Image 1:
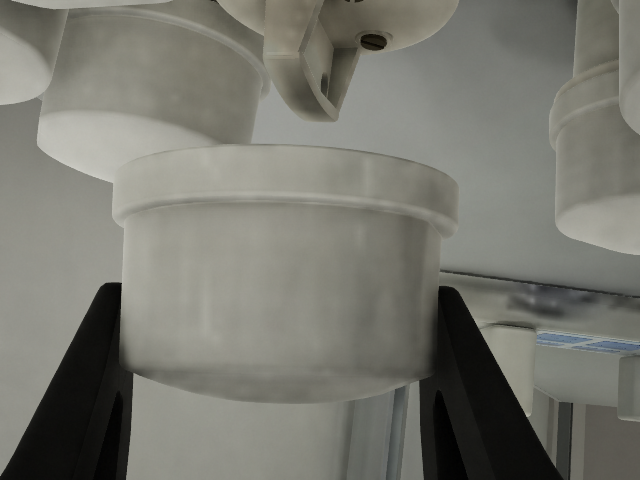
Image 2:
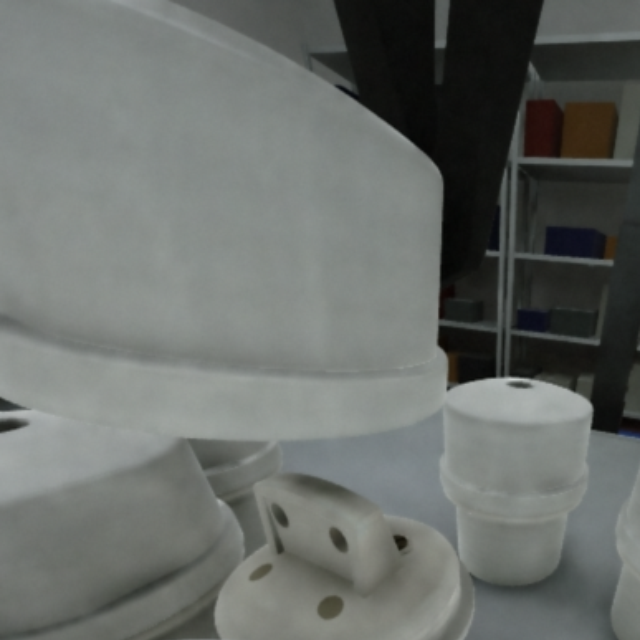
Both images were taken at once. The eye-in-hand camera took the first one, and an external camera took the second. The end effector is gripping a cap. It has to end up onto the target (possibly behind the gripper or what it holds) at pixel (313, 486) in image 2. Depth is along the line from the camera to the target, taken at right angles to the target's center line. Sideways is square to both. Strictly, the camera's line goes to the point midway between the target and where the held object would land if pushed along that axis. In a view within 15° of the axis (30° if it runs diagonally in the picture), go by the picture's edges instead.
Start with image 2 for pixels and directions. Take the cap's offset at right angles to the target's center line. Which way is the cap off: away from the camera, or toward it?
away

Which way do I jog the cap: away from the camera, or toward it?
toward

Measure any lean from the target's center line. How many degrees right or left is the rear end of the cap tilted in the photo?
6.4° right.

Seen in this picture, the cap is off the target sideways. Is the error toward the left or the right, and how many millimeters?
Toward the left, 2 mm
